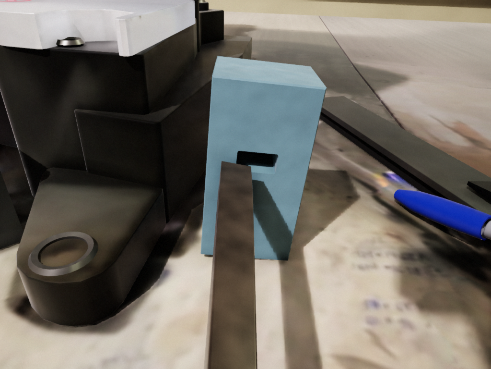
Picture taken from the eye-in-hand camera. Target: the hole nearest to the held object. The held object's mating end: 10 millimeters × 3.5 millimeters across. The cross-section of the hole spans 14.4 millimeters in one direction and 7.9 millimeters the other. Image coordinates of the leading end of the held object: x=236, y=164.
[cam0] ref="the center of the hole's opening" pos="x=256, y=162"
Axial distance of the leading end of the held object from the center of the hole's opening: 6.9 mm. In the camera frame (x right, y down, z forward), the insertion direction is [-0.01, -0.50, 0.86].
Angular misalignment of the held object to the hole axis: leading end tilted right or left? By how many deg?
1° right
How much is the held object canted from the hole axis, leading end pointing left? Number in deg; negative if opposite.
-1
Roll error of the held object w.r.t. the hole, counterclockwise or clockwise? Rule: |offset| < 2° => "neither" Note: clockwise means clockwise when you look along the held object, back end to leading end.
clockwise
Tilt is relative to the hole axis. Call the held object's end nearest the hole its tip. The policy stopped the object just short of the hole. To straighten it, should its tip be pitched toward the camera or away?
Its tip should be pitched away from the camera.
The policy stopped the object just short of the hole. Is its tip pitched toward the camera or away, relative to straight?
Its tip is pitched toward the camera.
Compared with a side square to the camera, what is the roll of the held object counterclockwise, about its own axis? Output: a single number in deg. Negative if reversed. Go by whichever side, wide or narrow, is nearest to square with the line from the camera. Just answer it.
-10
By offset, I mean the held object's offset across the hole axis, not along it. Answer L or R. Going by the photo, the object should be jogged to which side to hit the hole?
R
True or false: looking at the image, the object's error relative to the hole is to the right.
False
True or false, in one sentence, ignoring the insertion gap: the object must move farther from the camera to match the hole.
True, it must move farther from the camera.
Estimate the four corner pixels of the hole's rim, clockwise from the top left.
x=237, y=150, x=278, y=154, x=275, y=174, x=235, y=170
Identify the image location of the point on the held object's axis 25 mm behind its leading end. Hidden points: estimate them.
x=234, y=212
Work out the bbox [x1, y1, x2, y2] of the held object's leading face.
[221, 160, 251, 168]
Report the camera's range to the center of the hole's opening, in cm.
12.9 cm
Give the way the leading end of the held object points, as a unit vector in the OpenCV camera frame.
[0.00, -0.57, 0.82]
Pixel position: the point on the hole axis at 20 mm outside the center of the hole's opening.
x=259, y=192
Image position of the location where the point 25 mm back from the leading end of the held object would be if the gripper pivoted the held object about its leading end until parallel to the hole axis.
x=235, y=206
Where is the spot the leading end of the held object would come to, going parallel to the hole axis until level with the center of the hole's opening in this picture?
x=236, y=155
